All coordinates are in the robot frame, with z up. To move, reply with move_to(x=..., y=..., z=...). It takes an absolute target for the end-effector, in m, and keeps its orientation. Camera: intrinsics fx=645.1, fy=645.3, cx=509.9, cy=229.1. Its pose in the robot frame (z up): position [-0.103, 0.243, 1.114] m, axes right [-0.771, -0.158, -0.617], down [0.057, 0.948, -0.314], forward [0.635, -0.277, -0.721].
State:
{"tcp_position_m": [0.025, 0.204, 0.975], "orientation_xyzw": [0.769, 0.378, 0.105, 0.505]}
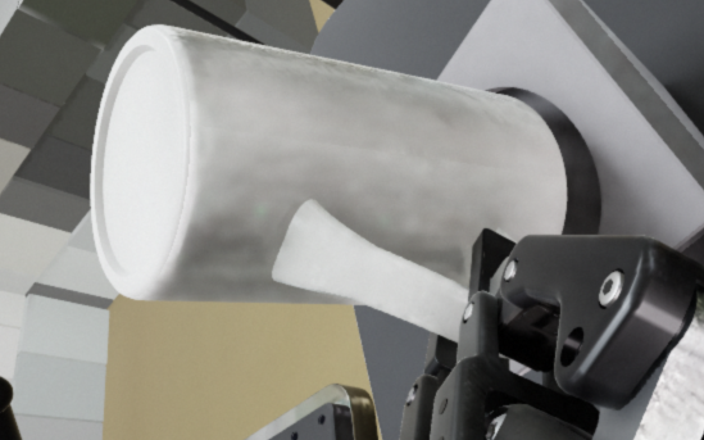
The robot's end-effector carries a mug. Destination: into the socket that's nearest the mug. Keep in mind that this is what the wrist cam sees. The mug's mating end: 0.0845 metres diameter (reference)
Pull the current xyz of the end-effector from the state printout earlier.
[0.025, 0.204, 0.975]
